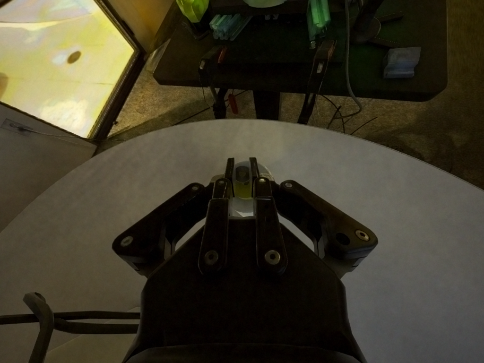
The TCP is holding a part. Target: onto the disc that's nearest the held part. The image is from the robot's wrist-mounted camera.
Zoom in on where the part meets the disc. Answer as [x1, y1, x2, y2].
[200, 120, 300, 220]
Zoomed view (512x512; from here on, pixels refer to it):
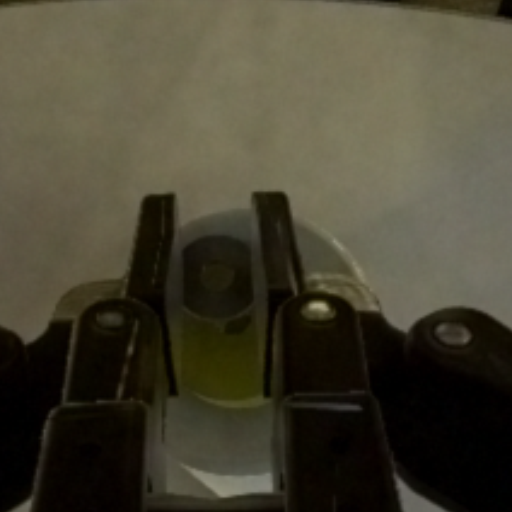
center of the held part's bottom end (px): [217, 279]
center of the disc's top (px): [232, 317]
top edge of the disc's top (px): [232, 238]
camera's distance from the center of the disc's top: 16.1 cm
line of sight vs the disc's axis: 18°
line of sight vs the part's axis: 23°
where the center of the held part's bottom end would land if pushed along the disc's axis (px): [223, 289]
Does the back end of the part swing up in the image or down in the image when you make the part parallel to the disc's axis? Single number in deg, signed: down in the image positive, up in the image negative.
5
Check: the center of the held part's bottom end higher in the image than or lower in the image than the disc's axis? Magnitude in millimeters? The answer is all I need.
higher, 6.3 mm
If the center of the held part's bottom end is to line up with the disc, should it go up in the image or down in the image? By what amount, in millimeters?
down, 6.3 mm
